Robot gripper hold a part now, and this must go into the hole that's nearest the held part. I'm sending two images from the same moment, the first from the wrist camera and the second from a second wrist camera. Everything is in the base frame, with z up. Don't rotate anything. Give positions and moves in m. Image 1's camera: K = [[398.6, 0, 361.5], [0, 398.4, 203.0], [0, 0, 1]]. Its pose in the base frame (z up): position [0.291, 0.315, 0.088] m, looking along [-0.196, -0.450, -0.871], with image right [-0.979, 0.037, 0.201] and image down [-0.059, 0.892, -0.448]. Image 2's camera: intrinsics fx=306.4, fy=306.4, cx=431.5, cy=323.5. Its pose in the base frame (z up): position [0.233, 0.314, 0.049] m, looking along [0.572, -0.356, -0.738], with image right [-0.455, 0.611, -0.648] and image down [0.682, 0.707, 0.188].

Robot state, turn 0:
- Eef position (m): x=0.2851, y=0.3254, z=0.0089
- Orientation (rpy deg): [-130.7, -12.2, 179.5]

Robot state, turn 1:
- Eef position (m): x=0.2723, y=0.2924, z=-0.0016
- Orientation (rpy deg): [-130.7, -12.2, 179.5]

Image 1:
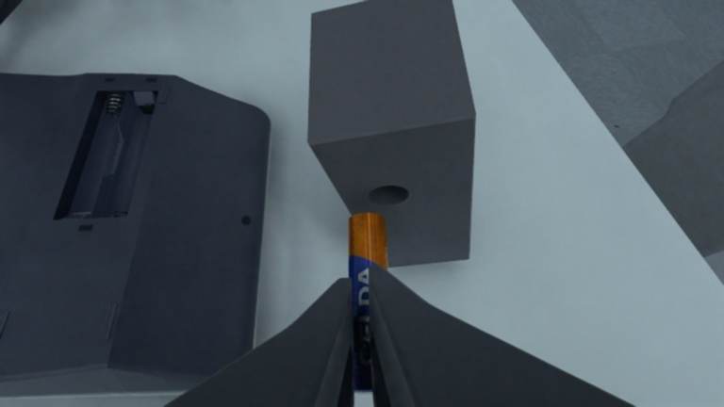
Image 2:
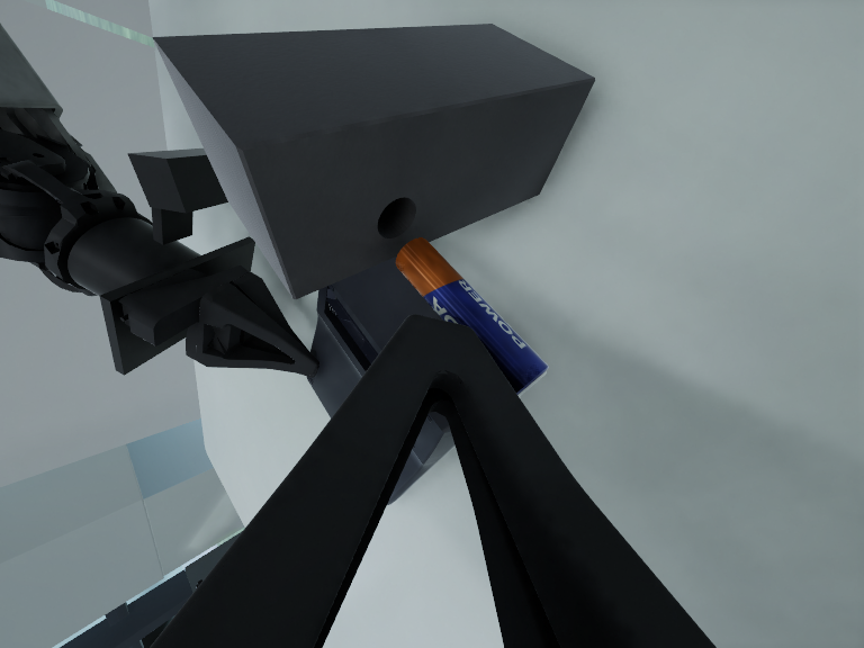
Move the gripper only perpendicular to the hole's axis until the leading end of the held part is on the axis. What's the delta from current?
x=-0.0058, y=0.0000, z=0.0032

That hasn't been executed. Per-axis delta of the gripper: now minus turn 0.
x=-0.0128, y=-0.0330, z=-0.0105
